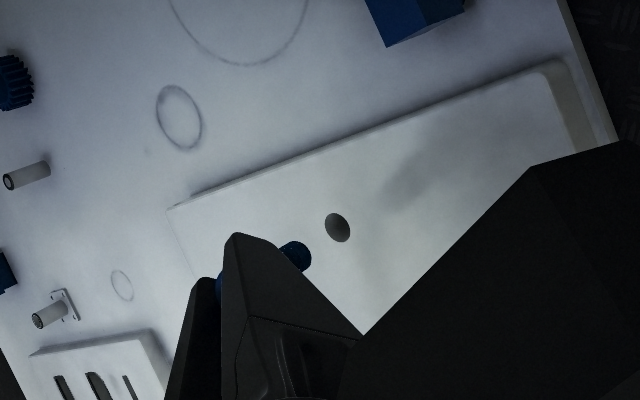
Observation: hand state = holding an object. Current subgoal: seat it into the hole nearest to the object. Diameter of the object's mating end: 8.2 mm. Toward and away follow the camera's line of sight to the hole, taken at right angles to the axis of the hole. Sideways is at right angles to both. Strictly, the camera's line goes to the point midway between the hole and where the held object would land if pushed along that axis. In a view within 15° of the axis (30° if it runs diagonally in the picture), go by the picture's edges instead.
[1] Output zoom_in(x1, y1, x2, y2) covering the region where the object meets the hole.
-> zoom_in(230, 130, 410, 310)
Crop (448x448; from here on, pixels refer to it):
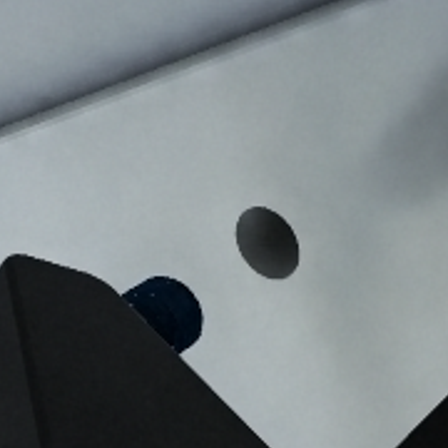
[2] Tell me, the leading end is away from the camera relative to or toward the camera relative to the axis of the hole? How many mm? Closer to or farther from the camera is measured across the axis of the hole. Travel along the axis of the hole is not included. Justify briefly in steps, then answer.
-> Leading end at (167, 313), hole at (266, 243)
Gap along the axis ≈ 27.7 mm
Pushed straight in, it lands at (320, 213)
Its miss has a component of 61.9 px toward the camera
Scale that way ≈ 6.33 px/mm
Offset = 61.9 / 6.33 = 9.8 mm
=> toward, 9.8 mm
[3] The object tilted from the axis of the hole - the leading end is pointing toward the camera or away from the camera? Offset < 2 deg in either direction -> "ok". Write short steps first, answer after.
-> If it were straight, the object would be seen about 48° from end-on
It's seen about 34° from end-on
Its rear end leans 48 - 34 = 14° toward the camera, so its leading end points away from the camera
=> away
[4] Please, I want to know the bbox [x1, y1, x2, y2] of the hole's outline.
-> [235, 207, 298, 279]
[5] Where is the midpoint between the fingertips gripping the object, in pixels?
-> (10, 337)
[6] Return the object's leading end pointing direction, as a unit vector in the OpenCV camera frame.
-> [0.44, -0.23, 0.87]
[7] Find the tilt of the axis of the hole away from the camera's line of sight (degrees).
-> 44 deg
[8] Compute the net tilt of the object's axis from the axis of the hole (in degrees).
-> 14 deg
